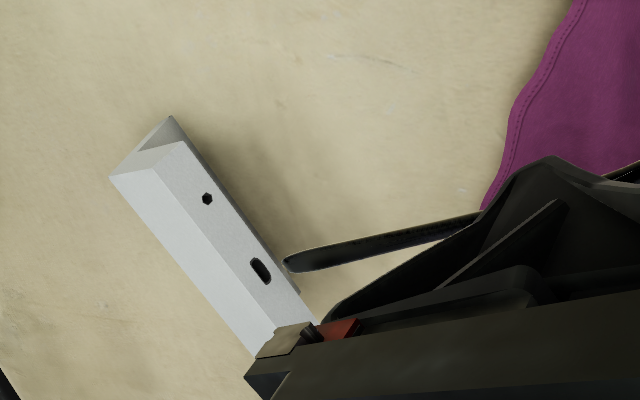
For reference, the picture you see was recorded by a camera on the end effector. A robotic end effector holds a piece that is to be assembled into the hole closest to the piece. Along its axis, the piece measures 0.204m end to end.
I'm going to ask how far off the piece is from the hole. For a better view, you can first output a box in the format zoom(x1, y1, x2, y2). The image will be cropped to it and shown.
zoom(240, 180, 380, 320)
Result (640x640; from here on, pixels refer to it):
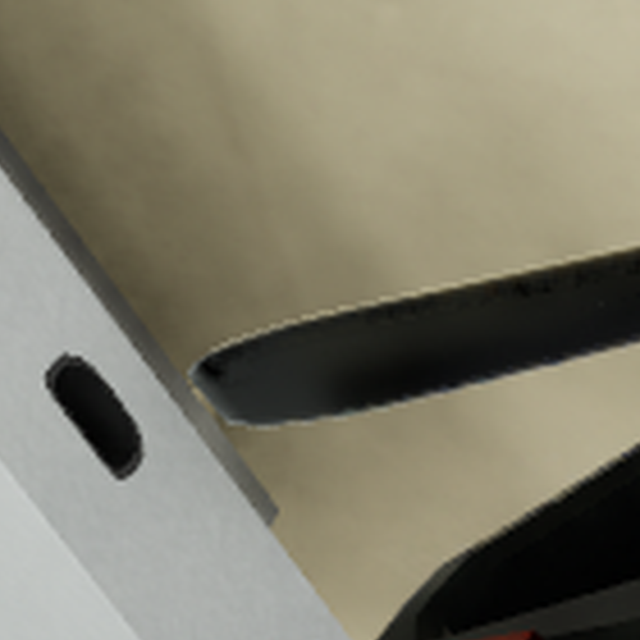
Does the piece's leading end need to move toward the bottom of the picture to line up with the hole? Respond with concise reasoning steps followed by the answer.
Leading end at x=203, y=395, hole at x=98, y=413
Gap along the axis ≈ 4.3 mm
Pushed straight in, it lands at x=173, y=393
Its miss has a component of 23.2 px toward the top of the picture
Scale that way ≈ 12.38 px/mm
Offset = 23.2 / 12.38 = 1.9 mm
So: Yes
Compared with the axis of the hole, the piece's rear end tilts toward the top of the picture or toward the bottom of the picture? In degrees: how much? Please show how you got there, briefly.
Leading end at x=203, y=395
50 mm back along its center line: x=603, y=292
If it were straight, that would be at x=623, y=413
The difference has a component of 119.4 px toward the top of the picture
At about 14.61 px/mm, that's 119.4 / 14.61 = 8.2 mm
Its rear end leans asin(8.2 / 50) = 9° that way, so its leading end points toward the bottom of the picture
So: 9° up
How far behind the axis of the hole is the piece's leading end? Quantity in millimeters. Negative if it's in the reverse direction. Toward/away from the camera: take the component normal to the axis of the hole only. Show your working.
Leading end at x=203, y=395, hole at x=98, y=413
Gap along the axis ≈ 4.3 mm
Pushed straight in, it lands at x=173, y=393
Its miss has a component of 73.9 px away from the viewer
Scale that way ≈ 10.24 px/mm
Offset = 73.9 / 10.24 = 7.2 mm
So: 7.2
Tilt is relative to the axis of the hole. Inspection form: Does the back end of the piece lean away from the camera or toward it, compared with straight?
The back end leans 2° toward the camera.
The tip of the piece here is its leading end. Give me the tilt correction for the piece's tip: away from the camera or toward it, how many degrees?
Toward the camera, 2°
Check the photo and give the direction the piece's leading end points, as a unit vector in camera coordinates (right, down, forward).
[-0.59, 0.21, 0.78]
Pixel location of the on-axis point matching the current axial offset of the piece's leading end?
x=128, y=415
